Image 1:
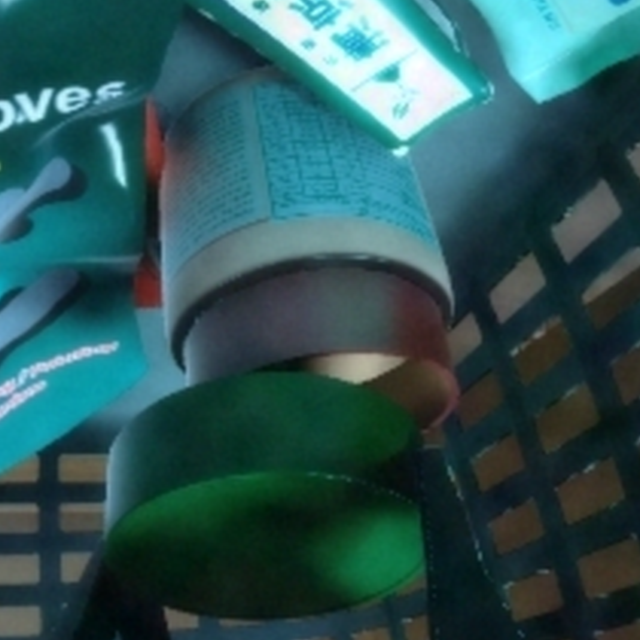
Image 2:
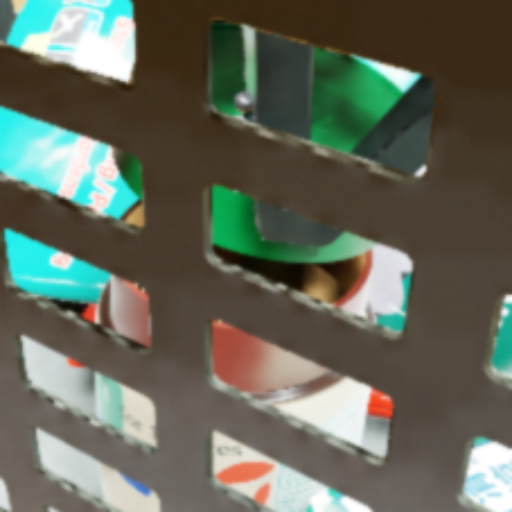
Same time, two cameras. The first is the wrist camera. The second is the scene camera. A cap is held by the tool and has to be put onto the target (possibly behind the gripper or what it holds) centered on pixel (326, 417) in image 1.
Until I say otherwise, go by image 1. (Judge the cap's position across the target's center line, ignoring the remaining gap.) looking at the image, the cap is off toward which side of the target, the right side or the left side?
the left side

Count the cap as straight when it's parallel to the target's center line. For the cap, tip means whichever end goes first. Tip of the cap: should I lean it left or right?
Left.

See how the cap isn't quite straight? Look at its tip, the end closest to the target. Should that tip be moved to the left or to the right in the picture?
Left

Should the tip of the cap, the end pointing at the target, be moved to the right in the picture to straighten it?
No

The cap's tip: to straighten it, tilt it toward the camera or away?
Toward, by 13°.

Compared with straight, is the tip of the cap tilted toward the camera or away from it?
The tip is tilted 13° away from the camera.
